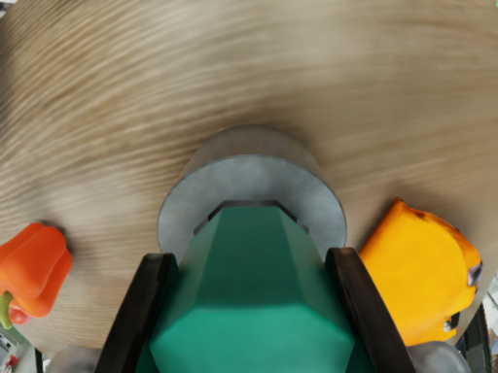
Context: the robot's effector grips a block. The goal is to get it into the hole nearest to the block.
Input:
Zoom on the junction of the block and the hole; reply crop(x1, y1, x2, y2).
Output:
crop(90, 73, 390, 373)
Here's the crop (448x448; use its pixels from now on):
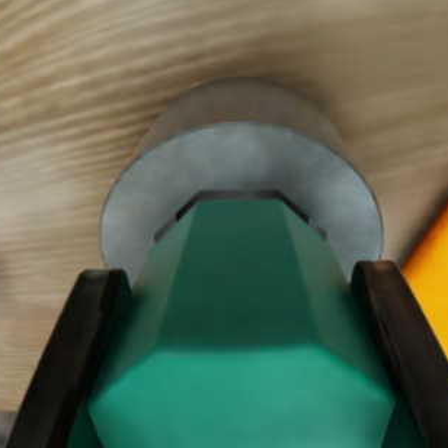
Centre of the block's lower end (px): (241, 282)
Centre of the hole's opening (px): (240, 262)
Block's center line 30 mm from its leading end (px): (241, 393)
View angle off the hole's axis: 40 degrees
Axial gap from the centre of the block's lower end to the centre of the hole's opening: 8.4 mm
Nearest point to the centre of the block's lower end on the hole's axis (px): (240, 288)
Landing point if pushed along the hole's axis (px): (241, 257)

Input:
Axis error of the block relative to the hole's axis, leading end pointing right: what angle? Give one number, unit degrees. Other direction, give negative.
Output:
-1

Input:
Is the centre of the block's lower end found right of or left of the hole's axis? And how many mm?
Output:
Right, 0.2 mm

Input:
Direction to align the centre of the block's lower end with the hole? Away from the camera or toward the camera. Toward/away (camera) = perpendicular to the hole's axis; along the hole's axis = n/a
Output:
Away

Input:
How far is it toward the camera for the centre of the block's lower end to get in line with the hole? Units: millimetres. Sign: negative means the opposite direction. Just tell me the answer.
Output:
-1.6

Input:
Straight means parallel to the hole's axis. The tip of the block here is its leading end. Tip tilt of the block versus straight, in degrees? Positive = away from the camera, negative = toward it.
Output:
+10°

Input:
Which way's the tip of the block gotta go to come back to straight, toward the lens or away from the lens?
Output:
Toward
